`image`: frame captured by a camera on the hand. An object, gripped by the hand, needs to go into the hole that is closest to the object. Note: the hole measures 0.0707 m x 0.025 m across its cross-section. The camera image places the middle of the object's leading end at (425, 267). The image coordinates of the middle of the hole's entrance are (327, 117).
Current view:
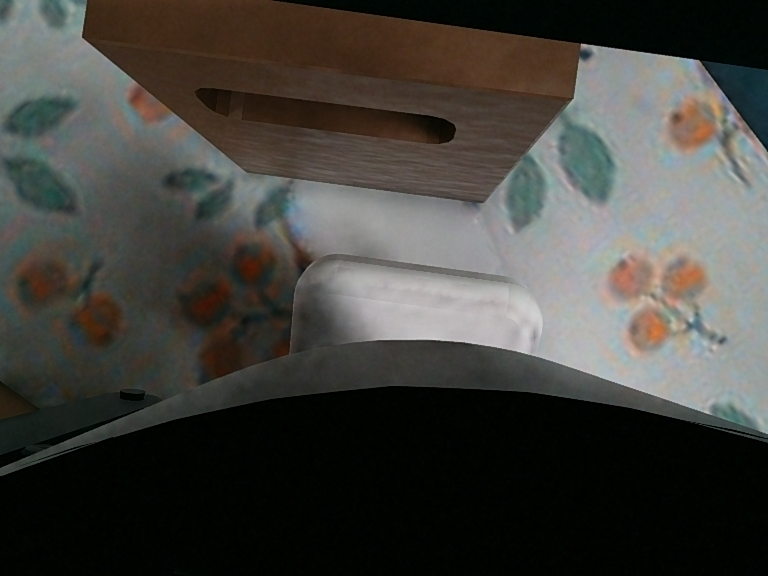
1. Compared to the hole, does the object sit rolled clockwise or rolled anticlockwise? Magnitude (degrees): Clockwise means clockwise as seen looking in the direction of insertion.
0 degrees
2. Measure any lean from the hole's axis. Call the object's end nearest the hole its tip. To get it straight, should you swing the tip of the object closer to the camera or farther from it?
farther
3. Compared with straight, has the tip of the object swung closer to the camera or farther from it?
closer
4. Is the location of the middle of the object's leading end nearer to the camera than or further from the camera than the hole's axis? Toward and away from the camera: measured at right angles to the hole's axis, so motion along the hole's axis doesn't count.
Nearer
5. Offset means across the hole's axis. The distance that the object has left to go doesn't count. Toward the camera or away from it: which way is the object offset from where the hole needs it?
Toward
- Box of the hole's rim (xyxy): [197, 88, 456, 143]
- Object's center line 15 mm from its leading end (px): (416, 320)
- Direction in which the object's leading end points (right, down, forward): [0.13, -0.95, -0.29]
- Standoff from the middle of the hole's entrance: 37.6 mm
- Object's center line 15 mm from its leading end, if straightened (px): (417, 323)
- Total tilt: 18 degrees
